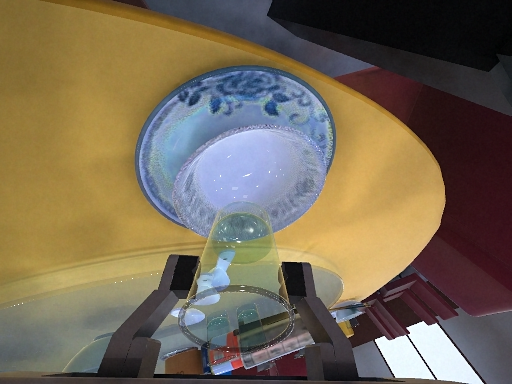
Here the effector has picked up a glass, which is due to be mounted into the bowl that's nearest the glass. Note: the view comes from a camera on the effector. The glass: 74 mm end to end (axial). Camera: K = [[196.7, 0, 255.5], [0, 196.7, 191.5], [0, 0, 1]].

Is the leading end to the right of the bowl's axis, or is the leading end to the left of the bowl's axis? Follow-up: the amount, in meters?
0.0147 m left
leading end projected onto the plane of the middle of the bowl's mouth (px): x=240, y=214
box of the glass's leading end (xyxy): [216, 199, 268, 241]
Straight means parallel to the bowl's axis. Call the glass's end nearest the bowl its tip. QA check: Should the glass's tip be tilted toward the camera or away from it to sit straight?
The tip should be tilted 18° toward the camera.
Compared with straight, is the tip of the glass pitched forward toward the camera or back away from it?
The tip is pitched back away from the camera.
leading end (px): x=242, y=222
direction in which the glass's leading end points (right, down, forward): [-0.02, -0.49, 0.87]
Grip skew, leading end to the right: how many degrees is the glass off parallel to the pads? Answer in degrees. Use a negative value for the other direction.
0
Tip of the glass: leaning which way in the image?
Right
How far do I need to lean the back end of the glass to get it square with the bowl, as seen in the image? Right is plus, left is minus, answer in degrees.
10°
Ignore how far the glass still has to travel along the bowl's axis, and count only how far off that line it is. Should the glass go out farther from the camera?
No
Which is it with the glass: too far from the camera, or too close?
Too far from the camera, 13.5 mm.
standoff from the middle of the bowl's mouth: 0.0071 m
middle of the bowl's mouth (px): x=255, y=198
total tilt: 21°
